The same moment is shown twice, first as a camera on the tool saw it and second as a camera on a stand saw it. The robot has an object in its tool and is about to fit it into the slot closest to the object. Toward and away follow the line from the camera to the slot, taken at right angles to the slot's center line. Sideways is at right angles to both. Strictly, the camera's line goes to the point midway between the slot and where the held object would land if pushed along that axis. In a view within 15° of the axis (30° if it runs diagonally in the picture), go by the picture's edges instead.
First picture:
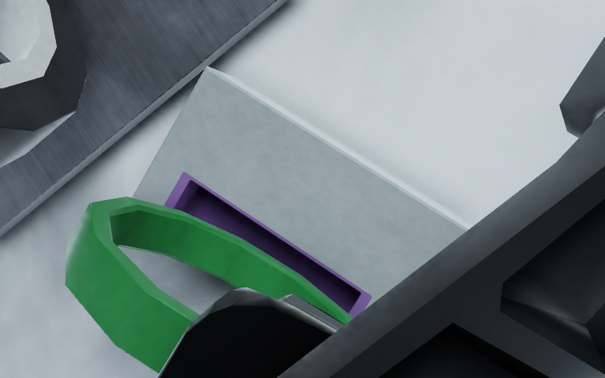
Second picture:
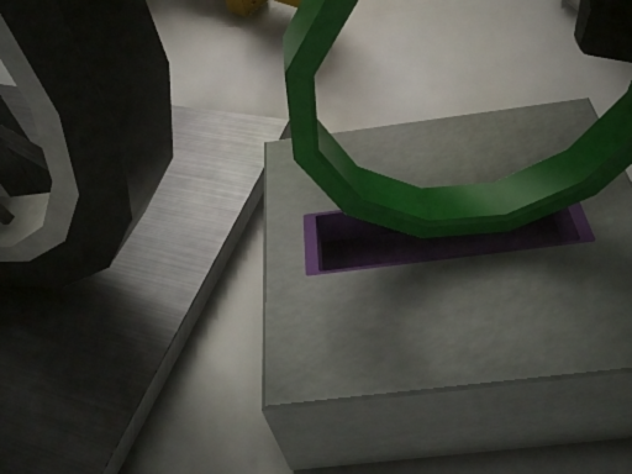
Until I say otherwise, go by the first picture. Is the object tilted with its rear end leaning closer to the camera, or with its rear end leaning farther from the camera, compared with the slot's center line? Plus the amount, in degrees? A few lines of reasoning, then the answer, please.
Leading end at (261, 274)
10 mm back along its center line: (253, 281)
If it were straight, that would be at (250, 279)
The difference has a component of 2.1 px closer to the camera
At about 3.56 px/mm, that's 2.1 / 3.56 = 0.6 mm
Its rear end leans asin(0.6 / 10) = 3° that way, so its leading end points farther from the camera
=> closer, 3°
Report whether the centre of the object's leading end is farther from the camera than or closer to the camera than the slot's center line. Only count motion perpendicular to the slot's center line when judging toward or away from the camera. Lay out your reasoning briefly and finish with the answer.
The first picture: leading end at (261, 274), slot at (258, 259)
The second picture: leading end at (459, 215), slot at (441, 227)
Let g be the gap along the axis, d the offset away from the first picture's camera, and s the offset downward in the first picture
s ≈ 4.2 mm
In the first picture it looks 0.8 mm out along the axis: 0.31 g + 0.95 d - 0.03 s = 0.8
In the second picture it looks 2.7 mm out along the axis: 0.64 g - 0.71 d - 0.3 s = 2.7
Solving: g = 5.3 mm, d = -0.8 mm
=> closer
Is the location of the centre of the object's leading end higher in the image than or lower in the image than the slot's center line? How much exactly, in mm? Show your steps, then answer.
Leading end at (261, 274), slot at (258, 259)
Gap along the axis ≈ 5.2 mm
Pushed straight in, it lands at (266, 272)
Its miss has a component of 14.5 px down in the image
Scale that way ≈ 3.48 px/mm
Offset = 14.5 / 3.48 = 4.2 mm
=> lower, 4.2 mm
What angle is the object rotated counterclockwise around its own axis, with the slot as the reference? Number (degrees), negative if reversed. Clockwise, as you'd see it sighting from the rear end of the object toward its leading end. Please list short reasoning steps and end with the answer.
Across its leading end, its midline runs from (224, 251) to (298, 297)
Matched to the slot, that would run from (224, 250) to (298, 298)
So it's rolled about 1° counterclockwise
=> 1
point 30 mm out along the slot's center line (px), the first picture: (222, 274)
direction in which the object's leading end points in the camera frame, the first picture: [0.15, -0.06, 0.99]
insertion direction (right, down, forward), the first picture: [0.23, -0.02, 0.97]
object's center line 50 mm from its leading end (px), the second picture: (495, 18)
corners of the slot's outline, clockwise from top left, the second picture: (315, 215), (558, 184), (581, 239), (318, 271)
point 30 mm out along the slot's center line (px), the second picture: (442, 132)
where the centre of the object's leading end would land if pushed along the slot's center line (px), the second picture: (459, 230)
